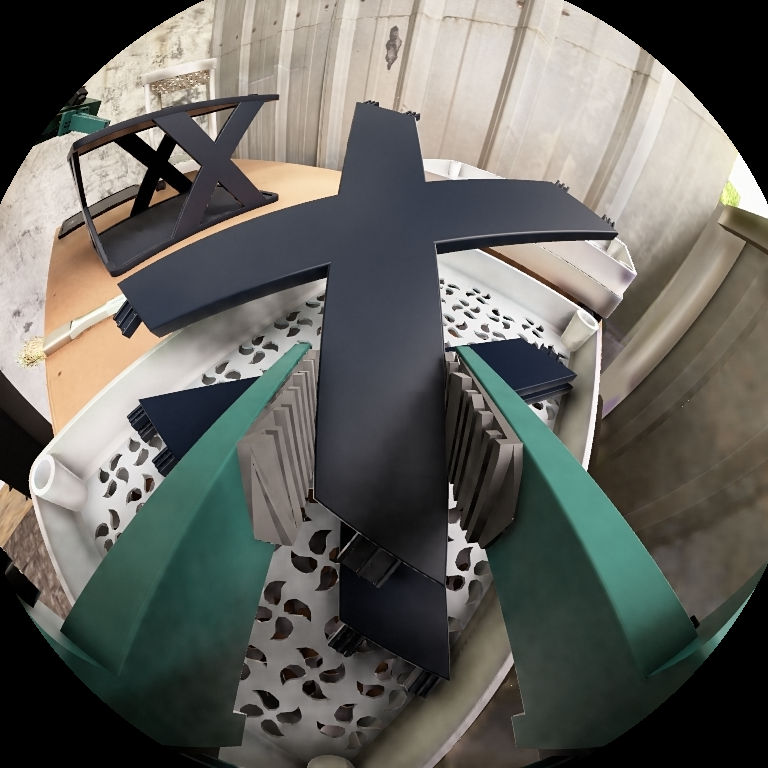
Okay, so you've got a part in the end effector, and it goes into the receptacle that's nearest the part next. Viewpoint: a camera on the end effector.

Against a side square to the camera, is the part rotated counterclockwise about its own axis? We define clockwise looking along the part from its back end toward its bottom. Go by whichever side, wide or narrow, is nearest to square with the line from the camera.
No
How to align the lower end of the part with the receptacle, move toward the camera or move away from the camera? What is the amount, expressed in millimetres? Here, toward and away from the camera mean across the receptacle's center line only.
Toward, 28 mm
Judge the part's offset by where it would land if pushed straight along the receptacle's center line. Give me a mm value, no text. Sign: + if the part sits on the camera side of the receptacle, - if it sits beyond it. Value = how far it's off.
-28
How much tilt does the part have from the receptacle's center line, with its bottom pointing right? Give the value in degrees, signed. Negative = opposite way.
+3
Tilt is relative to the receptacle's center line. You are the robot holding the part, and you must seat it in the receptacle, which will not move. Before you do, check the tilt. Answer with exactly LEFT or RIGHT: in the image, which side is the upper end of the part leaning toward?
LEFT
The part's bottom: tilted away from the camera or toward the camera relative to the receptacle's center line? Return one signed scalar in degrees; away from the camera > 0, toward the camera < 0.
+24
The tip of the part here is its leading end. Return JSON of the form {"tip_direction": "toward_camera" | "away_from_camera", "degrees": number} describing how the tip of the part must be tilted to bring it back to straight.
{"tip_direction": "toward_camera", "degrees": 24}
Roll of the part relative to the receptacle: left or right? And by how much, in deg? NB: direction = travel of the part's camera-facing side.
0°
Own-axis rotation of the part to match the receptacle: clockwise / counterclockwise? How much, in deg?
0°
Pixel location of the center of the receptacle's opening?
(386, 373)
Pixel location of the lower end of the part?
(382, 229)
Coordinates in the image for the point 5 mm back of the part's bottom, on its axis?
(382, 219)
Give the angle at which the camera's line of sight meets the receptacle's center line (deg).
41°
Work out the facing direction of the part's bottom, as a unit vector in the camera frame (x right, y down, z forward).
[-0.03, 0.24, 0.97]
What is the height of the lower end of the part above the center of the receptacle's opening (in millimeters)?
42 mm
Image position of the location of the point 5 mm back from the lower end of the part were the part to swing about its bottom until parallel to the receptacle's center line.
(384, 216)
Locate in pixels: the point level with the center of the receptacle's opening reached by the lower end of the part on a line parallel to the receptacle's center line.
(369, 320)
